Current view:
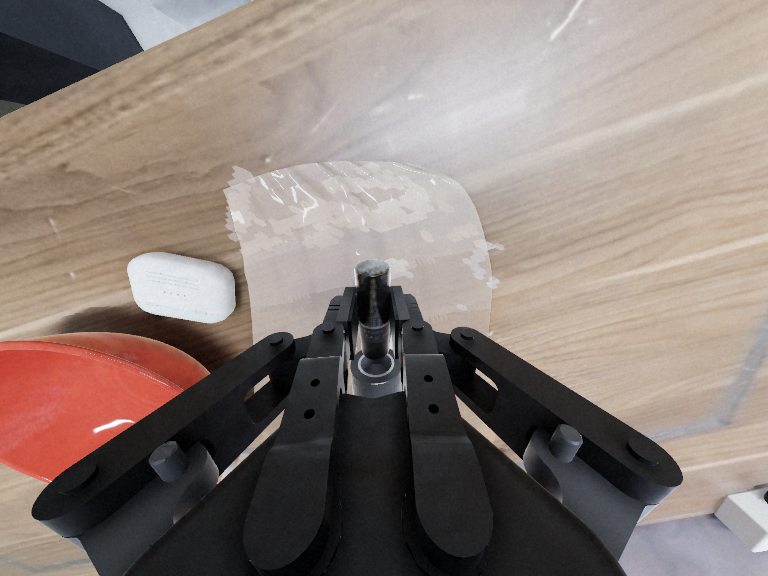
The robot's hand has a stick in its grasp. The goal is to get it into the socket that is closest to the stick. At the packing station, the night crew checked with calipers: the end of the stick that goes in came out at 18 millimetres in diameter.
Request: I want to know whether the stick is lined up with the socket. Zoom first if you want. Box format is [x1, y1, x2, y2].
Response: [270, 210, 450, 390]
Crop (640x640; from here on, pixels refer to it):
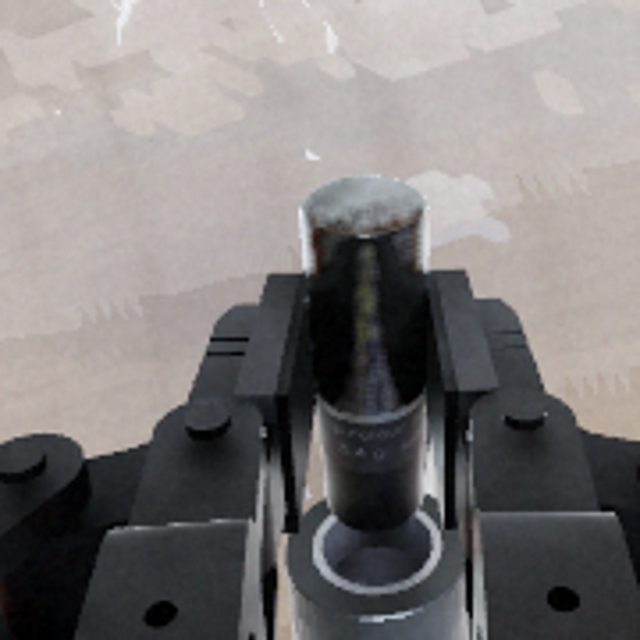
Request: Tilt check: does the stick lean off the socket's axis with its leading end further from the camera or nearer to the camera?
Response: Further
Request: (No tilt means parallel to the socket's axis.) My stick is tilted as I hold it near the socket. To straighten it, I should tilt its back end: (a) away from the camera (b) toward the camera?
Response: a
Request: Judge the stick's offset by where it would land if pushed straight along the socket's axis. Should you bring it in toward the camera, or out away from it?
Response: In toward the camera
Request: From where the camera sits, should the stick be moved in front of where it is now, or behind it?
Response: in front
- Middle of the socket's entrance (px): (377, 543)
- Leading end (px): (375, 495)
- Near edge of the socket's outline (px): (378, 586)
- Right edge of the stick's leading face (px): (423, 493)
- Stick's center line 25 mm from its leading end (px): (371, 394)
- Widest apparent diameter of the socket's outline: 111 px
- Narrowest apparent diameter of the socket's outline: 80 px
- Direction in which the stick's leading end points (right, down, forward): [0.00, 0.82, 0.57]
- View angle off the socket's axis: 46°
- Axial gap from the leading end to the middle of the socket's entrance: 7.6 mm
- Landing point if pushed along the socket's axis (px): (376, 527)
